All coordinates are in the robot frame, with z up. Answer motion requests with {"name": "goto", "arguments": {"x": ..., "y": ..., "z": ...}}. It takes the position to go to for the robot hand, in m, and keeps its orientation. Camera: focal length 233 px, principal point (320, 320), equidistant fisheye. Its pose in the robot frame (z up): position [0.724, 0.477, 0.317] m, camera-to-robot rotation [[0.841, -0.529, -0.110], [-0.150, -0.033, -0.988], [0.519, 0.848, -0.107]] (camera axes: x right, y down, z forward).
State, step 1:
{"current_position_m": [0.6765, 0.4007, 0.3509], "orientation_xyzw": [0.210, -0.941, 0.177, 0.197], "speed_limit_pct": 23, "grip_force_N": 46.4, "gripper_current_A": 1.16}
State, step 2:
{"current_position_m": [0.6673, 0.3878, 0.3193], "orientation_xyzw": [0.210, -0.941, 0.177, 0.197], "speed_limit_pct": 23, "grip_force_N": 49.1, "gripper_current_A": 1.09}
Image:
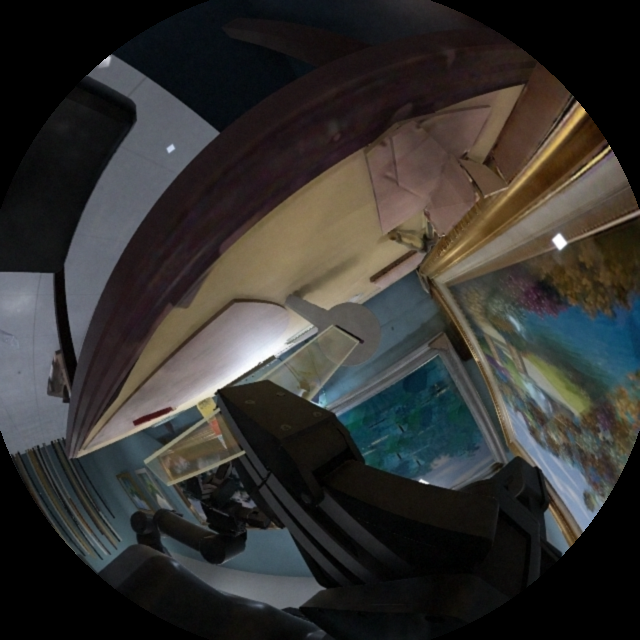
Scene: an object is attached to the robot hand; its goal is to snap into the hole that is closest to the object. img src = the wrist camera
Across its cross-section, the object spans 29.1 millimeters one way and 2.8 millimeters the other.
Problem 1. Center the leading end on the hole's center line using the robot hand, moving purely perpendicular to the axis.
{"name": "goto", "arguments": {"x": 0.6682, "y": 0.3878, "z": 0.3219}}
